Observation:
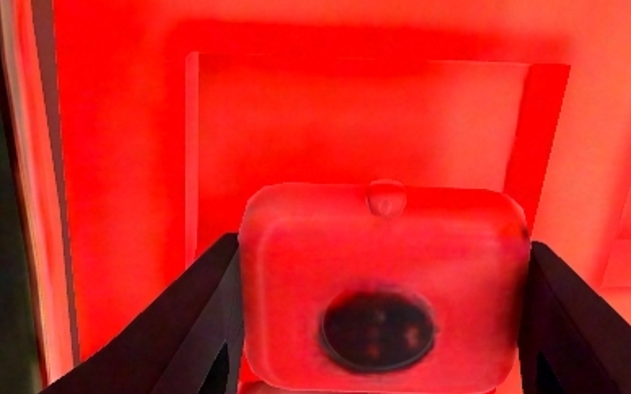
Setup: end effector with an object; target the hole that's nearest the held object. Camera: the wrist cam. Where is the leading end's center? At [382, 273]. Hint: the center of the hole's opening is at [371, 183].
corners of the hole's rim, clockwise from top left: [184, 49], [572, 63], [518, 289], [184, 296]
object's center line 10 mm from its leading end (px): [381, 324]
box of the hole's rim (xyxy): [184, 49, 572, 296]
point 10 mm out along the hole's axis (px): [379, 222]
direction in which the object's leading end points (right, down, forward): [0.02, -0.41, 0.91]
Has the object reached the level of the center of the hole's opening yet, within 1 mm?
no
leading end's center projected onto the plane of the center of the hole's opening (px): [369, 208]
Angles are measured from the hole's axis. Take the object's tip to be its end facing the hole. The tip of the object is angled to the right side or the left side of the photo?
It is angled to the right side.
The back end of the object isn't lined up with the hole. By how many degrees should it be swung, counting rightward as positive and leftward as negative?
+8.6°
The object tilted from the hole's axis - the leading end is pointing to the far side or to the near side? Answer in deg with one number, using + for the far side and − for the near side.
1.5
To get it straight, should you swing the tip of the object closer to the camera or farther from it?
closer
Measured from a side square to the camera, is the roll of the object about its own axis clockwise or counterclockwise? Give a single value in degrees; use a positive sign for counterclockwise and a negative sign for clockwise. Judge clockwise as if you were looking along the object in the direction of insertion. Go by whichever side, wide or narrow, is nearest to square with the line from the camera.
-1.2
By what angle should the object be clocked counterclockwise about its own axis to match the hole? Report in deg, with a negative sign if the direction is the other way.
-4.6
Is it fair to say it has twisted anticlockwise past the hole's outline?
Yes
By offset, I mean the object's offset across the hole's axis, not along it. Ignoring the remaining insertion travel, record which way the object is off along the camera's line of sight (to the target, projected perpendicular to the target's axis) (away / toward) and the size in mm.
Away, 5 mm
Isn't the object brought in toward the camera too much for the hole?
No
